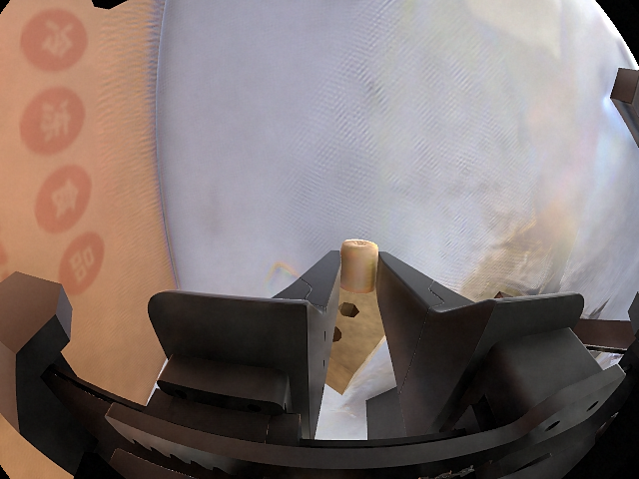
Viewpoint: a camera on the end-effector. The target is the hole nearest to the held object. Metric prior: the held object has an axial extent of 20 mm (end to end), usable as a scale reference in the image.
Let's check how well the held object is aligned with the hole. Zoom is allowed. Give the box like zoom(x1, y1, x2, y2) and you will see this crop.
zoom(230, 220, 420, 410)
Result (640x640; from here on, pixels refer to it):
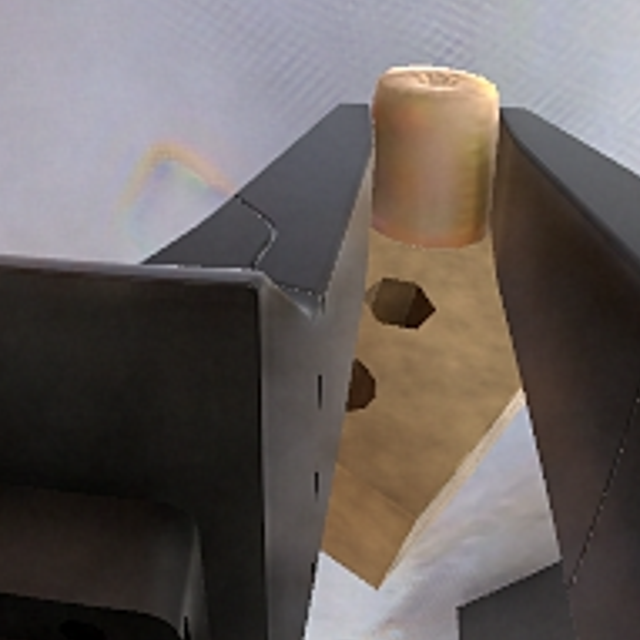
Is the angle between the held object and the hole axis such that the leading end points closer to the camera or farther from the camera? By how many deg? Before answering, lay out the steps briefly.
Leading end at (425, 224)
10 mm back along its center line: (431, 154)
If it were straight, that would be at (446, 162)
The difference has a component of 5.7 px farther from the camera
At about 4.62 px/mm, that's 5.7 / 4.62 = 1.2 mm
Its rear end leans asin(1.2 / 10) = 7° that way, so its leading end points closer to the camera
Final answer: Closer, 7°
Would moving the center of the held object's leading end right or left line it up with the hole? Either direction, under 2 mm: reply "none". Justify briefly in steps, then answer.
Leading end at (425, 224), hole at (322, 374)
Gap along the axis ≈ 35.1 mm
Pushed straight in, it lands at (364, 395)
Its miss has a component of 46.4 px right
Scale that way ≈ 6.58 px/mm
Offset = 46.4 / 6.58 = 7.1 mm
Final answer: Left
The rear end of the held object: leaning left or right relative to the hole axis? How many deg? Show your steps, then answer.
Leading end at (425, 224)
10 mm back along its center line: (431, 154)
If it were straight, that would be at (446, 162)
The difference has a component of 16.5 px left
At about 8.24 px/mm, that's 16.5 / 8.24 = 2.0 mm
Its rear end leans asin(2.0 / 10) = 12° that way, so its leading end points right
Final answer: Left, 12°
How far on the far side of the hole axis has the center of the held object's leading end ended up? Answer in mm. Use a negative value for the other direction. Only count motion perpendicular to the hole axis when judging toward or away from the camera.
-1.4
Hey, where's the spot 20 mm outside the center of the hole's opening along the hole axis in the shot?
(350, 284)
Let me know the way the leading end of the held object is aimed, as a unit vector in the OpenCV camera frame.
[-0.01, 0.93, 0.36]
